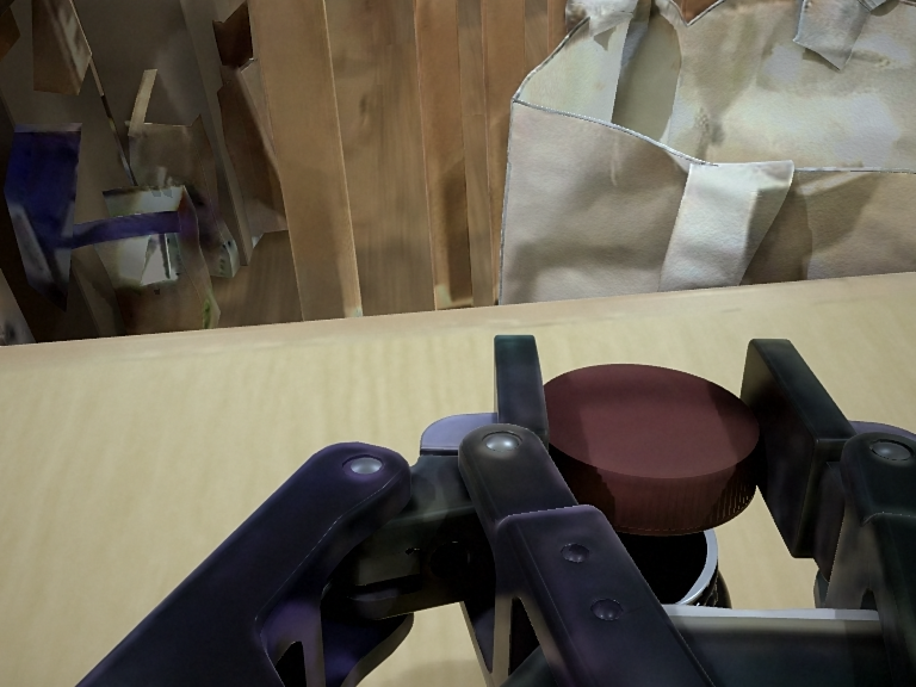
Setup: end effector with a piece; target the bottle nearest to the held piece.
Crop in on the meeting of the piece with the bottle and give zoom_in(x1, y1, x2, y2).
zoom_in(360, 227, 820, 687)
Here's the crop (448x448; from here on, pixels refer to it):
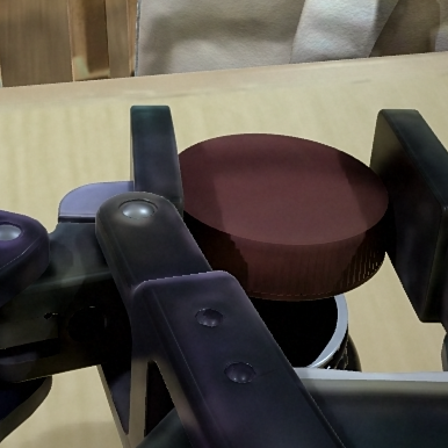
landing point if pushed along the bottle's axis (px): (259, 314)

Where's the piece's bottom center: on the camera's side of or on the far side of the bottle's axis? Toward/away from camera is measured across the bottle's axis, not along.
camera's side
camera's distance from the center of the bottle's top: 19.1 cm
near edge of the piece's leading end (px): (260, 299)

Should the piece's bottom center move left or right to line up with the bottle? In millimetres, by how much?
0 mm

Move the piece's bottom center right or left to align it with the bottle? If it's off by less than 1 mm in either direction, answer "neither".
neither
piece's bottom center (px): (269, 232)

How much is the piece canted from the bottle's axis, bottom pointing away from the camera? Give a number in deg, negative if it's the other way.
-16

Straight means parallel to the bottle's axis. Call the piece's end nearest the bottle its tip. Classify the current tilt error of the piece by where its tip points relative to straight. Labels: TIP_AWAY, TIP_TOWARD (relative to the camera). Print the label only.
TIP_TOWARD
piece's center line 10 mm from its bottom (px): (274, 185)
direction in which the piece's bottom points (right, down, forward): [-0.01, 0.90, 0.43]
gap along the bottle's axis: 26 mm
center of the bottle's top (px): (262, 303)
